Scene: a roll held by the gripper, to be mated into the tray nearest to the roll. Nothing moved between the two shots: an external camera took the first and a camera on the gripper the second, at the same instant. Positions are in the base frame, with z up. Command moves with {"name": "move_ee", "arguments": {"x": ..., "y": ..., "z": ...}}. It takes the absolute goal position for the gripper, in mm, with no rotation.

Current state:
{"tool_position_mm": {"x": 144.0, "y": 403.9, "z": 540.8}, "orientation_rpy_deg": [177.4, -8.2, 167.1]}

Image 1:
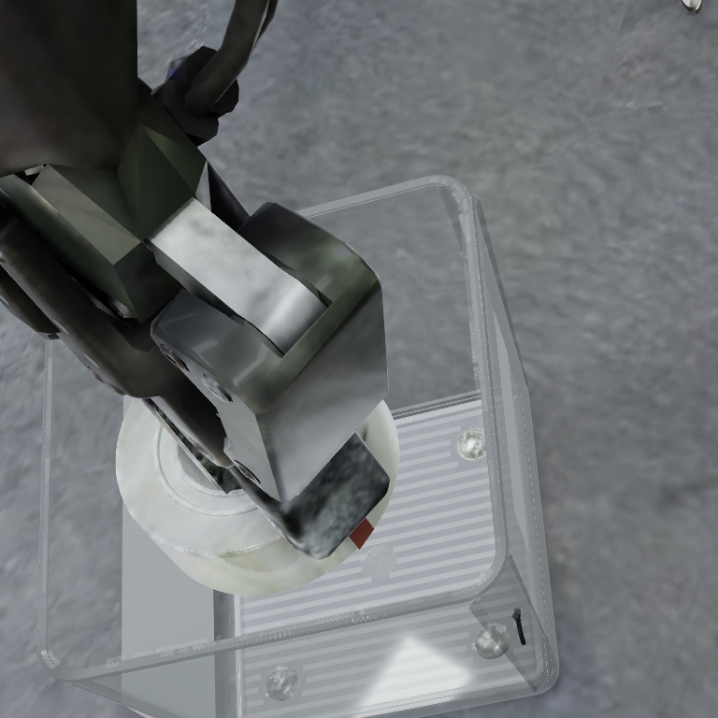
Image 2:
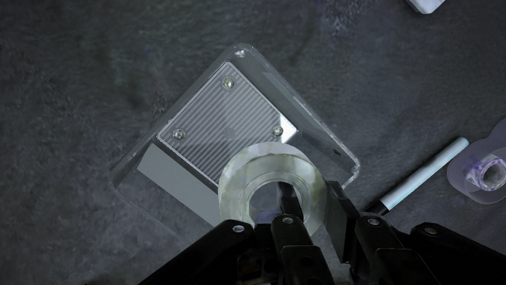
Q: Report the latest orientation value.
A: [177.4, -8.2, 167.1]
